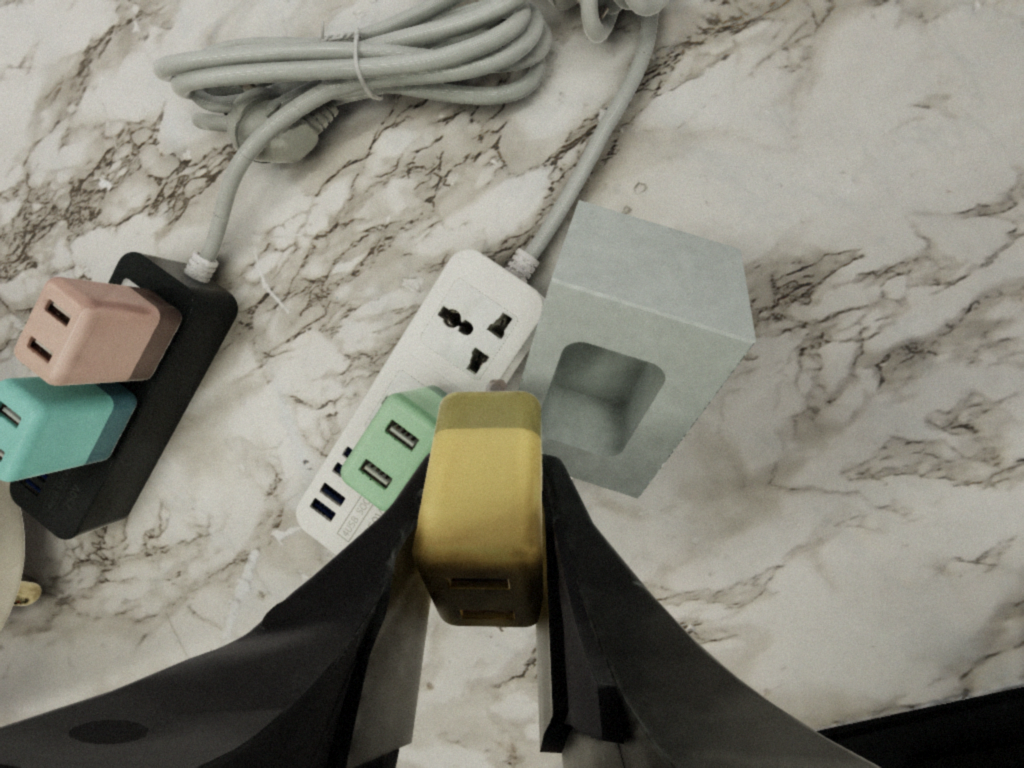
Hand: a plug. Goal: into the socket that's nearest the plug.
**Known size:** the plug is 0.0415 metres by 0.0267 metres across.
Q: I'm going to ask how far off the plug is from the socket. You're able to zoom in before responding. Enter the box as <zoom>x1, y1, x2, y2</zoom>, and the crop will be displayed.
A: <zoom>240, 280, 670, 710</zoom>
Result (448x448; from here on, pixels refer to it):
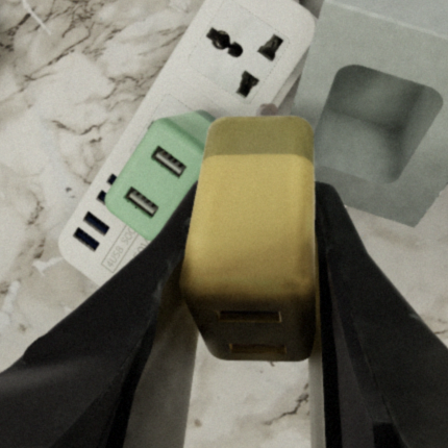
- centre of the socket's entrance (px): (369, 130)
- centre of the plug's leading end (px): (269, 119)
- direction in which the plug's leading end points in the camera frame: [0.04, -0.72, 0.69]
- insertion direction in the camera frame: [0.24, -0.68, 0.69]
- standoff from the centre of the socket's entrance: 4.9 mm
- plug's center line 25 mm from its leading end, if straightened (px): (245, 185)
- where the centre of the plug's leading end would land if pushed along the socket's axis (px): (274, 108)

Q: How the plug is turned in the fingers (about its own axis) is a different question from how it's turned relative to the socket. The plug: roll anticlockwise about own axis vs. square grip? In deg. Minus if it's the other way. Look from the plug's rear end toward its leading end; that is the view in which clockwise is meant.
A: +6

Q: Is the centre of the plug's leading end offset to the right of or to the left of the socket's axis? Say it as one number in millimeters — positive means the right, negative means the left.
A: -29.4

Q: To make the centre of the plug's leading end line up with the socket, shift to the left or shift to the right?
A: right

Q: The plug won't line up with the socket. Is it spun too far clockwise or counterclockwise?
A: It's spun 14° too far counterclockwise.

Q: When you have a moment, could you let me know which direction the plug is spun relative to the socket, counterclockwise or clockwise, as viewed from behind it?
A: Counterclockwise

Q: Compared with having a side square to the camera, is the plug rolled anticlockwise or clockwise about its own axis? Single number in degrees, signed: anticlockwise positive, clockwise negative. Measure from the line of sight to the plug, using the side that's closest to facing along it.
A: +8

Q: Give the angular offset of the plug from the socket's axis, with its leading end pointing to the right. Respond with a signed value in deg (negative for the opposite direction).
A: -12

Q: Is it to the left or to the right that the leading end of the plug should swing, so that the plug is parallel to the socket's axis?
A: right
